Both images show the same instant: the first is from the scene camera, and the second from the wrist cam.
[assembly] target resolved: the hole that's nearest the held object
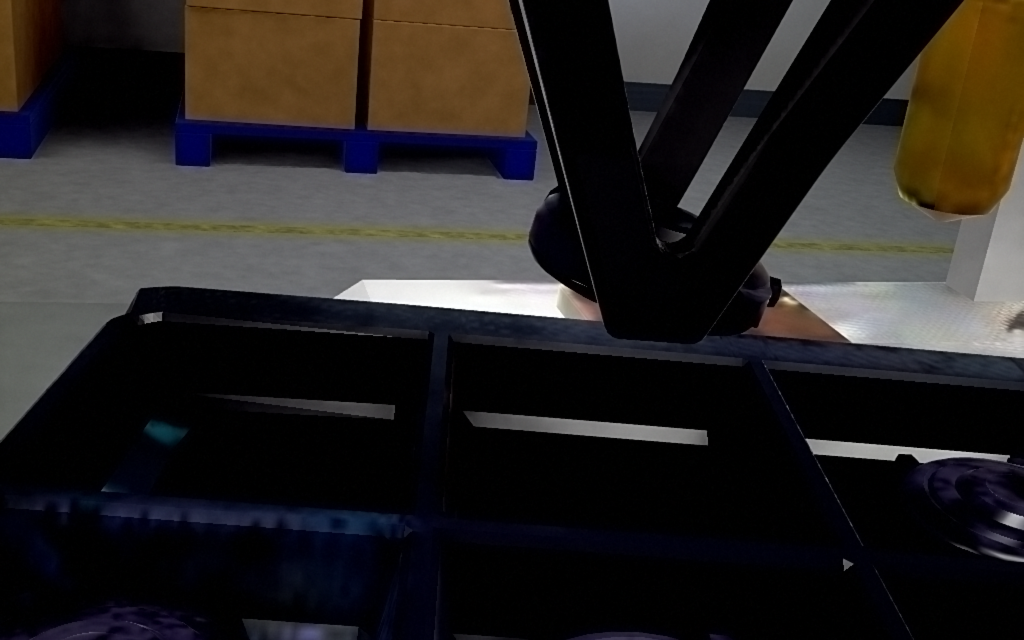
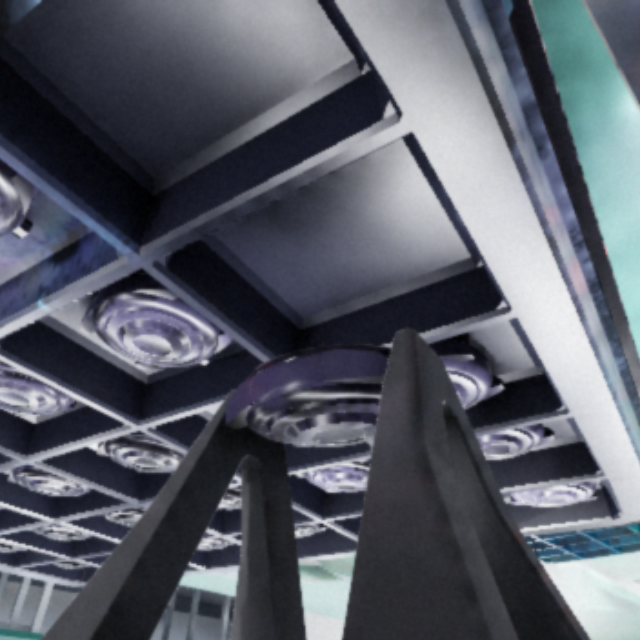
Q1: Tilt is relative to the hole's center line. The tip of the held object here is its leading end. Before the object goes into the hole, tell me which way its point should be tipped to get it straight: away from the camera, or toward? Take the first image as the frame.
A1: Away
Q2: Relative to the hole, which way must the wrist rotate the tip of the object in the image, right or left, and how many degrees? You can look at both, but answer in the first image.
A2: Right, 11 degrees
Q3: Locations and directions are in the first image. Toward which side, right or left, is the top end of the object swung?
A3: right
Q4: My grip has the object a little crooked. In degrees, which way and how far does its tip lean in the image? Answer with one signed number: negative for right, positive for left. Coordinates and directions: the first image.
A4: 11°
